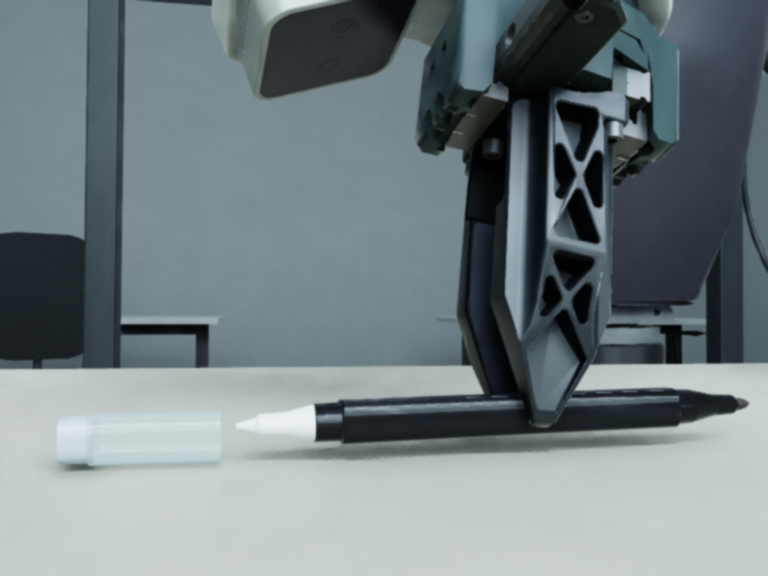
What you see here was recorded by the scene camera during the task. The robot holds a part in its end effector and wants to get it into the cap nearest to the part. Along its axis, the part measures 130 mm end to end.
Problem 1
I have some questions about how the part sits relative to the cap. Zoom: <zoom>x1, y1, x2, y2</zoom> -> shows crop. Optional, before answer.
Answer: <zoom>180, 320, 350, 490</zoom>
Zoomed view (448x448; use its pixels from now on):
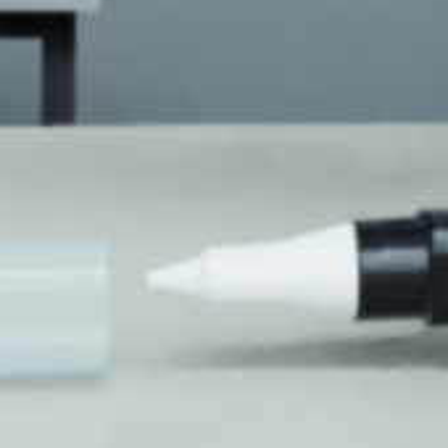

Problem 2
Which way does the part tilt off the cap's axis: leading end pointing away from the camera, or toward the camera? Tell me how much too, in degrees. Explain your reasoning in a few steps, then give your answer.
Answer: If it were straight, the part would be seen about 90° from end-on
It's seen about 91° from end-on
Its back end leans 91 - 90 = 1° away from the camera, so its leading end points toward the camera
Answer: Toward, 1 degree

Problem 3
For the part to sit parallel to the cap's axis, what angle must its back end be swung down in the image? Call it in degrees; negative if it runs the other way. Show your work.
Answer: Leading end at [142, 280]
20 mm back along its center line: [382, 269]
If it were straight, that would be at [383, 275]
The difference has a component of 5.6 px up in the image
At about 12.0 px/mm, that's 5.6 / 12.0 = 0.5 mm
Its back end leans asin(0.5 / 20) = 1° that way, so its leading end points down in the image
Answer: 1
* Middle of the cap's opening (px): [108, 306]
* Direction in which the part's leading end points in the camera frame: [-0.97, 0.00, -0.23]
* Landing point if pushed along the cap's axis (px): [108, 281]
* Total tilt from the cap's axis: 2 degrees
